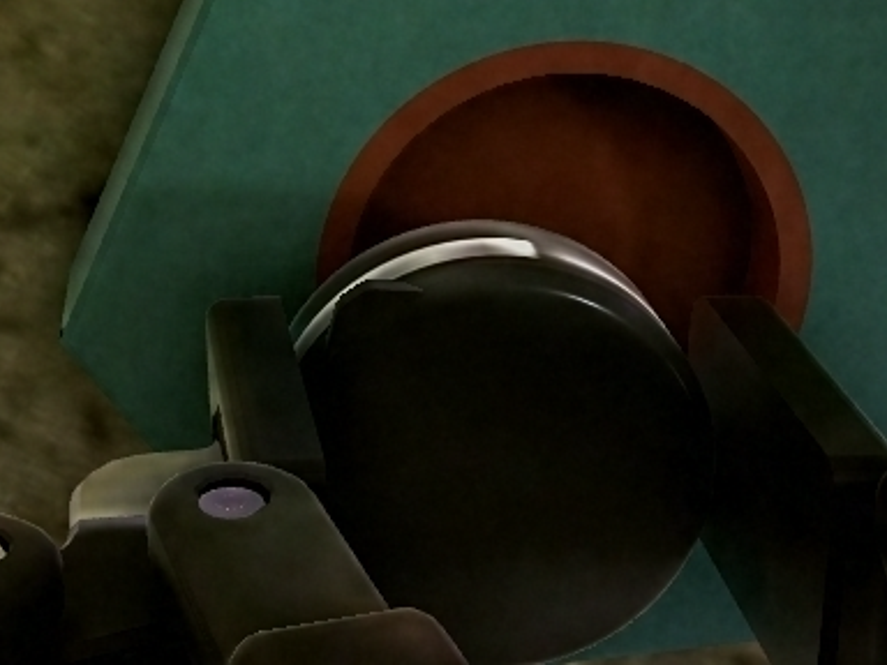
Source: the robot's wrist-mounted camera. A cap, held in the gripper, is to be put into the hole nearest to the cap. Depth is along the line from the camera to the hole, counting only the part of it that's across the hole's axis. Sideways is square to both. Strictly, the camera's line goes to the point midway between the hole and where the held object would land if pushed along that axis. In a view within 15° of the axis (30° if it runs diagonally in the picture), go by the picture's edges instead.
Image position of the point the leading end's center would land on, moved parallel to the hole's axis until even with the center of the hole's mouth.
[460, 385]
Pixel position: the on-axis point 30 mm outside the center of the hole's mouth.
[640, 415]
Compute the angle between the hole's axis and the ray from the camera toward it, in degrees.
25
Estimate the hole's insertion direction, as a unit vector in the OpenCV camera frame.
[0.01, -0.28, 0.96]
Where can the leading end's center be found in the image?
[470, 413]
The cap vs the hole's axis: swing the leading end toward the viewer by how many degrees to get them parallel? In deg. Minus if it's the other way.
+1
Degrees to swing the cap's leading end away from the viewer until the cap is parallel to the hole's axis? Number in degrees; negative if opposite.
-1
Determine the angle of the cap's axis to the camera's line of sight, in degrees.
26
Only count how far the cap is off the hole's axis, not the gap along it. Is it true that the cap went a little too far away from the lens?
Yes
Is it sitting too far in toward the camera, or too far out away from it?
Too far out away from it
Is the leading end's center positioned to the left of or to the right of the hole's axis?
Left
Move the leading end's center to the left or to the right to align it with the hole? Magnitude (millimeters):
13.5 mm right
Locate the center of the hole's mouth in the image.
[563, 280]
